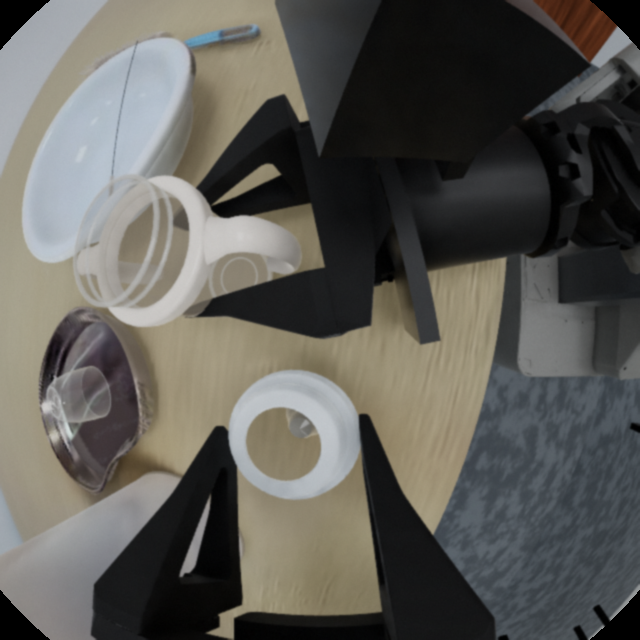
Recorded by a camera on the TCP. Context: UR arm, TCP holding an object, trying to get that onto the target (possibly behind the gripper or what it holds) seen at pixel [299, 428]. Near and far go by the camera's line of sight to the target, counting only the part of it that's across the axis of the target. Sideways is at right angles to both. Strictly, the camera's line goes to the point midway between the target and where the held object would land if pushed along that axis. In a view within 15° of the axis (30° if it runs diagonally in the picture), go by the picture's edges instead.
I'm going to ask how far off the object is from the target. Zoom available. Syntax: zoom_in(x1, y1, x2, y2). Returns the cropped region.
zoom_in(230, 340, 400, 510)
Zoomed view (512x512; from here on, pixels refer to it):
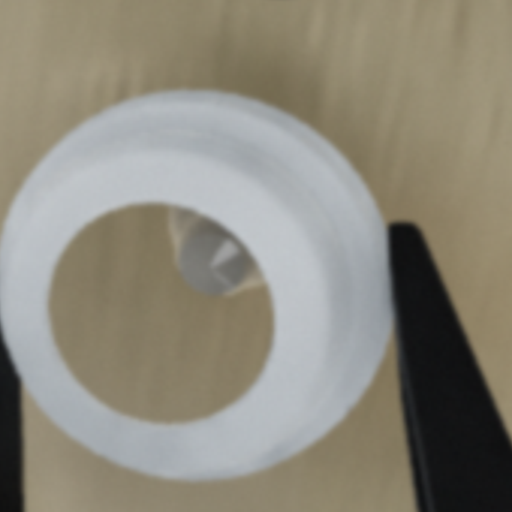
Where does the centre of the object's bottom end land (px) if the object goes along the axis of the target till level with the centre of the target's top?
(208, 264)
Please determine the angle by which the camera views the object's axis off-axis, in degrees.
14 degrees
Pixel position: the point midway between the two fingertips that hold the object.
(182, 265)
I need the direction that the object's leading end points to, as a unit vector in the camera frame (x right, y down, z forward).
[0.10, 0.23, 0.97]
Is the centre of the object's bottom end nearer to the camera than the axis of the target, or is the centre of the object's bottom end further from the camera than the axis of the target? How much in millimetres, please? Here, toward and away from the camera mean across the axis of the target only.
Nearer, 0.2 mm
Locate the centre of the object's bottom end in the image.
(196, 284)
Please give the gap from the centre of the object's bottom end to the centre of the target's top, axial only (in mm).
7.5 mm
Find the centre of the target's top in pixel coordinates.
(210, 266)
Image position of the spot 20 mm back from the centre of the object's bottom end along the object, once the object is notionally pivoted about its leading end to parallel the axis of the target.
(153, 352)
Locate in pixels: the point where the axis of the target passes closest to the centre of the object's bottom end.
(198, 287)
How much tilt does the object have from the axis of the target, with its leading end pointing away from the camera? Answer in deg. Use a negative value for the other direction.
14
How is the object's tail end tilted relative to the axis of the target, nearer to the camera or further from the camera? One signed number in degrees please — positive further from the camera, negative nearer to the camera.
-14
